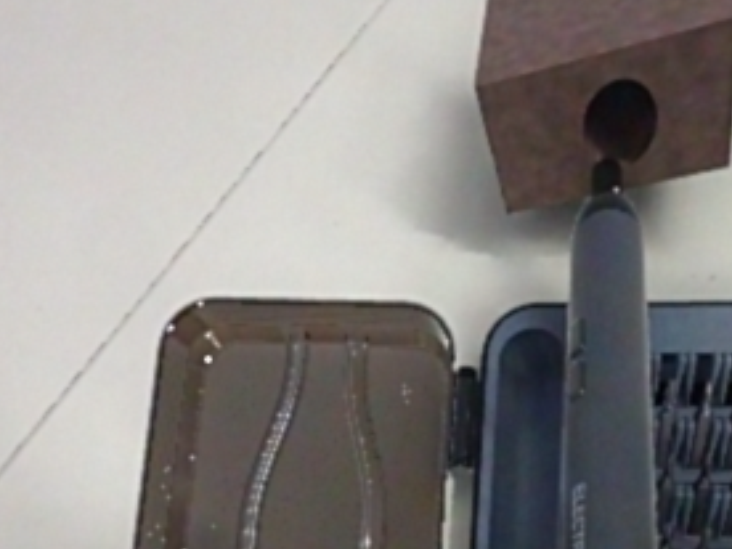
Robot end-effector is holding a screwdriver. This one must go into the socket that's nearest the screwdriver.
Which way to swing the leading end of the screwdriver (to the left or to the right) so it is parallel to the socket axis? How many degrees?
right, 1 degree
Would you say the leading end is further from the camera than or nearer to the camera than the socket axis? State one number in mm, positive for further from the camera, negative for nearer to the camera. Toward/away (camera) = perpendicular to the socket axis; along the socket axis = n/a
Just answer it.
4.1
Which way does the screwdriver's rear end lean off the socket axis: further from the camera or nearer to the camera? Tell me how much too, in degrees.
0 degrees
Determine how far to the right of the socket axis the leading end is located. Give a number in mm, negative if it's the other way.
-3.1
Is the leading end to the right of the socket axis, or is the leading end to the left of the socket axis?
left
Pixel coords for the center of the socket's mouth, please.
(619, 126)
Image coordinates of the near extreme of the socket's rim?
(620, 78)
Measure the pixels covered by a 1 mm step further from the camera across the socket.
5.0
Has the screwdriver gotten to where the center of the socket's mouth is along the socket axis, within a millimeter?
no
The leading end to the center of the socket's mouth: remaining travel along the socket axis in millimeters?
9.9 mm
